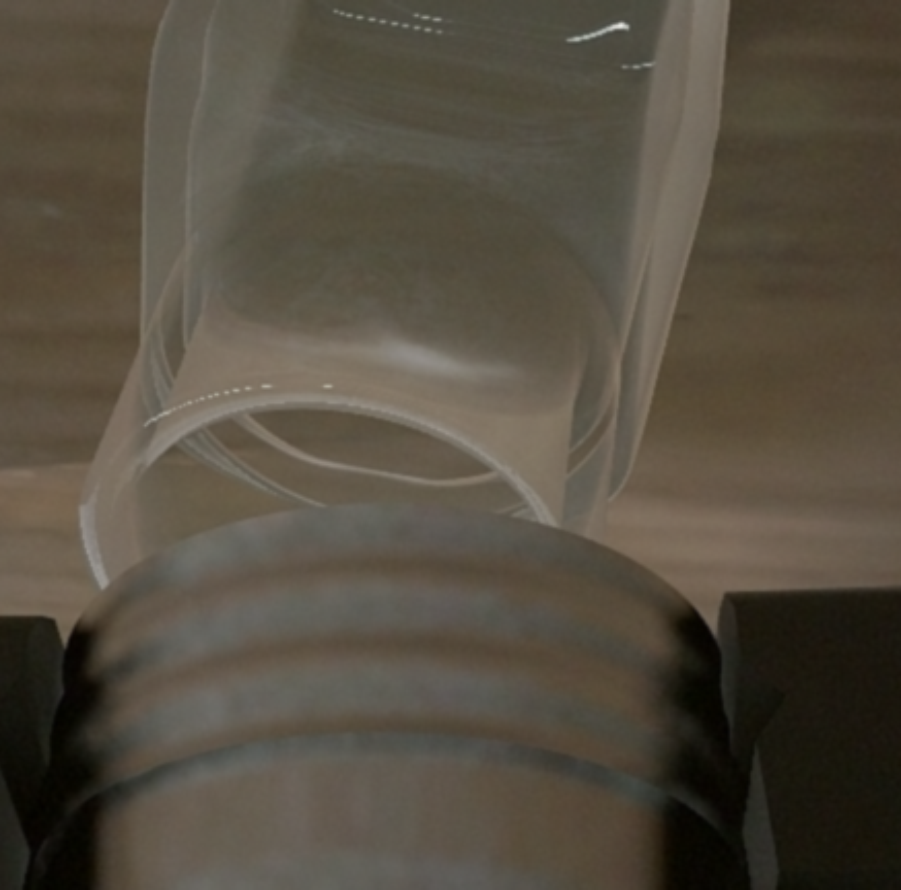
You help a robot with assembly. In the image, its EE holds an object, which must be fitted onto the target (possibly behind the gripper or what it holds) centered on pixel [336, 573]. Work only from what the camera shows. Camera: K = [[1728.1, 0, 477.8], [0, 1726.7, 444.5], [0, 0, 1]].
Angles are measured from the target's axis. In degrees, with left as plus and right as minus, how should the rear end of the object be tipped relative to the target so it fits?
+8°
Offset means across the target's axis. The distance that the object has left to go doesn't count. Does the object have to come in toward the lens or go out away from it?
out
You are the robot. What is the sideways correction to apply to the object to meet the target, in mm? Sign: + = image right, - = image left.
-5 mm
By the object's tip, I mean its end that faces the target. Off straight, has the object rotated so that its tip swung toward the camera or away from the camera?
Toward the camera
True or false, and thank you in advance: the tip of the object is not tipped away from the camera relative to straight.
True
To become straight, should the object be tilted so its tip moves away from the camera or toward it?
It should be tilted so its tip moves away from the camera.
